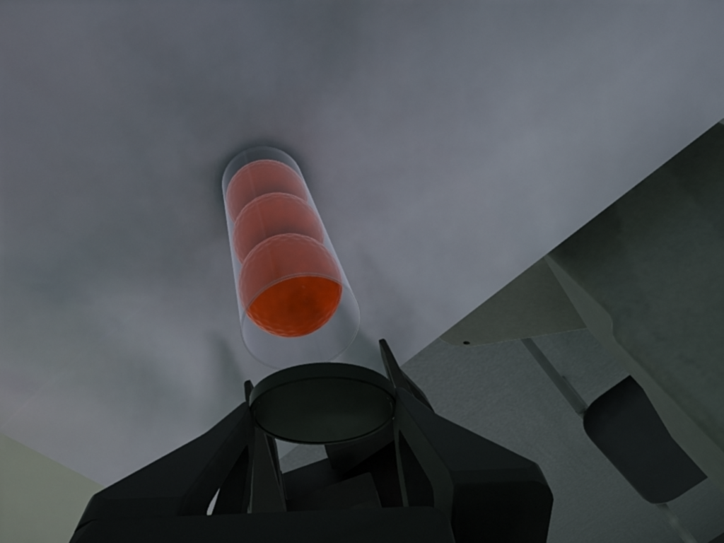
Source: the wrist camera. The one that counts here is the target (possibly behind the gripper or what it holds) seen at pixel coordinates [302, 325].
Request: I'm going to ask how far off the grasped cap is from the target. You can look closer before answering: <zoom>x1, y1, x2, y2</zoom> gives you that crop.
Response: <zoom>160, 110, 490, 440</zoom>
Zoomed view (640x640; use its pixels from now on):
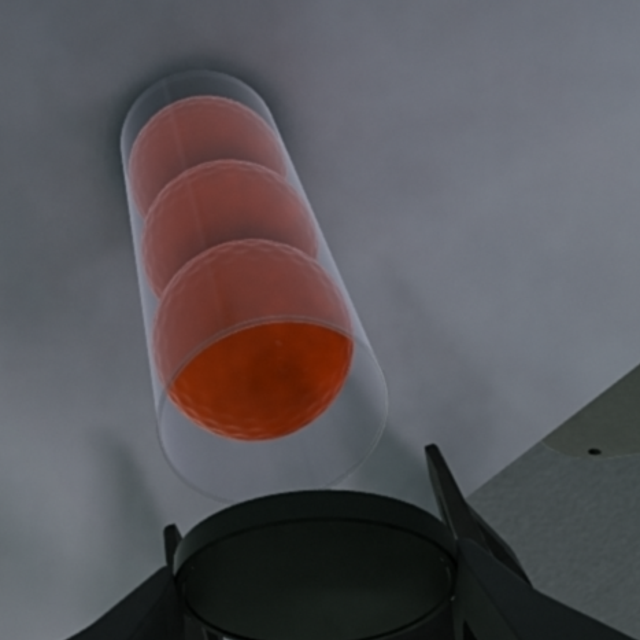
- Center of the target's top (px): x=276, y=418
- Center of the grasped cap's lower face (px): x=317, y=563
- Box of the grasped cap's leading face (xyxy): [174, 490, 457, 624]
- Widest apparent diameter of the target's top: 238 px
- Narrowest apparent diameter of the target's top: 186 px
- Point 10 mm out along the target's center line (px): x=285, y=450
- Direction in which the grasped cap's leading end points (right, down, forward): [-0.06, -0.77, 0.64]
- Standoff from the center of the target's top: 40 mm
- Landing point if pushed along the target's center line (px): x=277, y=419
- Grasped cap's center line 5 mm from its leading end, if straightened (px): x=323, y=584
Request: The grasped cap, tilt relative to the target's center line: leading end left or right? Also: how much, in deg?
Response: Right, 12.8°
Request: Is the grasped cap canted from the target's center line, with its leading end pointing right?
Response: Yes
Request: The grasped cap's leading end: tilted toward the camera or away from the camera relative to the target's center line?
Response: Toward
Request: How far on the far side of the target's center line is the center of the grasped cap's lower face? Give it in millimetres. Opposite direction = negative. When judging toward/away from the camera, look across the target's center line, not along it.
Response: 0
